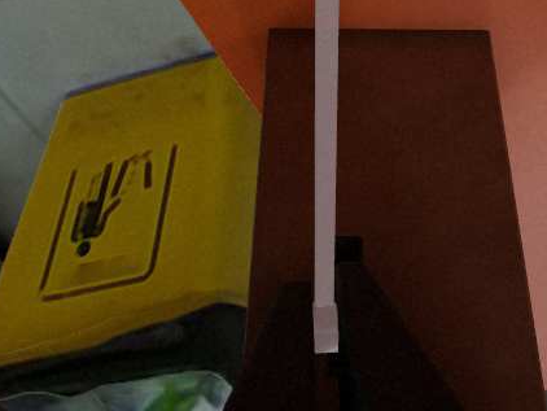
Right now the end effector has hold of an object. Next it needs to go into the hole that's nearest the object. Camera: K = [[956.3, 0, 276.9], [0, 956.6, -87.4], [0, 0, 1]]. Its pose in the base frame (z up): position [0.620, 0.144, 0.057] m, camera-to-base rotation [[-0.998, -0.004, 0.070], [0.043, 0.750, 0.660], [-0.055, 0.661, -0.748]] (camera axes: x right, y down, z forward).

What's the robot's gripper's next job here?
Swing the object's back end 12° towards the camera, pivoting on its leading end. Twist it 5° clockwise, as seen from its back end. Move the object 2.3 mm right and 3.0 mm away from the camera. Then push it straight in.

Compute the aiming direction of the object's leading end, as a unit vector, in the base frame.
[0.01, 0.98, 0.21]

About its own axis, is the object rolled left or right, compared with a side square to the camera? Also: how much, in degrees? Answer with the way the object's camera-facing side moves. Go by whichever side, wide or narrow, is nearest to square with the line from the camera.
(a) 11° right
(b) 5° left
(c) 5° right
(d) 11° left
c

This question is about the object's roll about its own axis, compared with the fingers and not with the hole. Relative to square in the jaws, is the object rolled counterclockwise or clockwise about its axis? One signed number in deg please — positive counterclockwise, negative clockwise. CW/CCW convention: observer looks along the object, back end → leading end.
2

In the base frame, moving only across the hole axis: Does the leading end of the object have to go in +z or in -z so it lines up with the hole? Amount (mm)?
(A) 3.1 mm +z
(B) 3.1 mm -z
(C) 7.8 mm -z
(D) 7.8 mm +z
B

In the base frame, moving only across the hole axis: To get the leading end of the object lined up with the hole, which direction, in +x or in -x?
-x

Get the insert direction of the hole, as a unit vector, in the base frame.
[0.00, 1.00, 0.00]

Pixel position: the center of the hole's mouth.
(344, 361)

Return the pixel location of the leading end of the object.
(324, 343)

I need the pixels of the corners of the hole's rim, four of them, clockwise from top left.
(323, 343), (364, 345), (365, 379), (323, 377)

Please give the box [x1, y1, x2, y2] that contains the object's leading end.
[305, 330, 343, 357]

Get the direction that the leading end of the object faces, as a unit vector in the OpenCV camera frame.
[0.02, 0.87, 0.49]

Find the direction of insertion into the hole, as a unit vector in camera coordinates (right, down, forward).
[0.04, 0.75, 0.66]

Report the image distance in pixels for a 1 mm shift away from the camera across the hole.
8.3

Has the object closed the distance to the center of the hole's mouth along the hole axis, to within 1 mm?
no

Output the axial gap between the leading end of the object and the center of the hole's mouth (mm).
11.3

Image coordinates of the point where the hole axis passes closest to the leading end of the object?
(344, 317)

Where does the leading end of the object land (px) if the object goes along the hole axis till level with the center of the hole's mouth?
(325, 386)

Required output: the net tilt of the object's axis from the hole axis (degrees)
12
